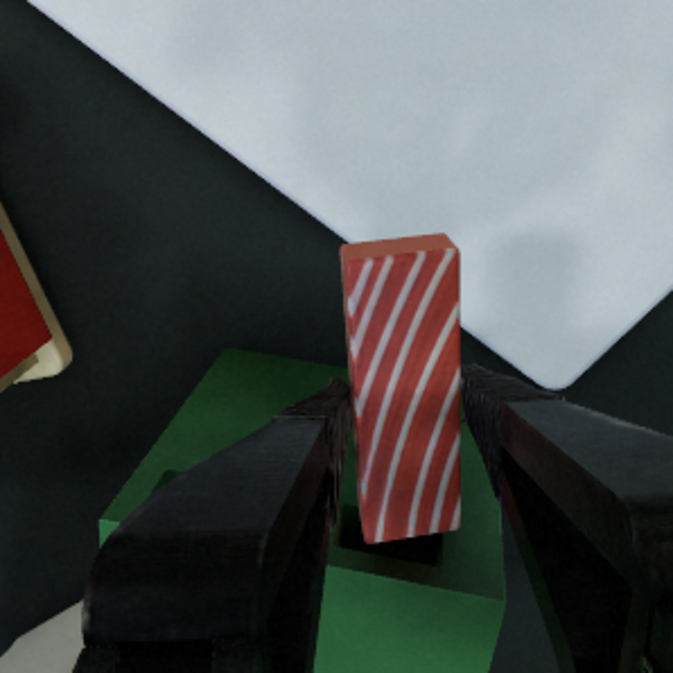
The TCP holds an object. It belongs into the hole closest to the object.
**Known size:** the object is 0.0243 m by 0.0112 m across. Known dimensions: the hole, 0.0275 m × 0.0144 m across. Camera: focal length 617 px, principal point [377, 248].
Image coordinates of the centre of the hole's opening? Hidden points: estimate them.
[390, 533]

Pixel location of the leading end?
[409, 521]

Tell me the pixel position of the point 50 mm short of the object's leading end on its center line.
[401, 348]

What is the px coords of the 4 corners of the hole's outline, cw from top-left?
[342, 503], [444, 522], [442, 567], [331, 545]

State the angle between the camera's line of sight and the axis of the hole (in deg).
44.0 degrees

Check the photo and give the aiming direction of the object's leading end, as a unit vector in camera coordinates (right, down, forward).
[0.05, 0.94, 0.34]

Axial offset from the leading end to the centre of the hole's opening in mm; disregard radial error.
5 mm

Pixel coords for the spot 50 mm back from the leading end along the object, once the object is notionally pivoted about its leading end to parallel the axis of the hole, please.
[438, 352]

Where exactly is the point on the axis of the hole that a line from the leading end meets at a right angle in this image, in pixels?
[392, 519]

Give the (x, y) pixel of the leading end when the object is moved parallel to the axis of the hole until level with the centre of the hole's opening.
[406, 536]

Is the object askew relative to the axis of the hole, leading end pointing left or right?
right

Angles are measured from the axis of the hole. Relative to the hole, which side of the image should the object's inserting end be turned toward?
Left

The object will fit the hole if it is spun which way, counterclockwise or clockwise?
clockwise

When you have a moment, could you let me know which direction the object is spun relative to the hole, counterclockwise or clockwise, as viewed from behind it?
Counterclockwise

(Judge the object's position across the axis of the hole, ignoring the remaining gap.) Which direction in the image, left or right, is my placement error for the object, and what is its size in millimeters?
Right, 4 mm

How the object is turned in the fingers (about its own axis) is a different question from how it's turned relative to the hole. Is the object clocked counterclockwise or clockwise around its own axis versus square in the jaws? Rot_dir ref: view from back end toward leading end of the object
counterclockwise
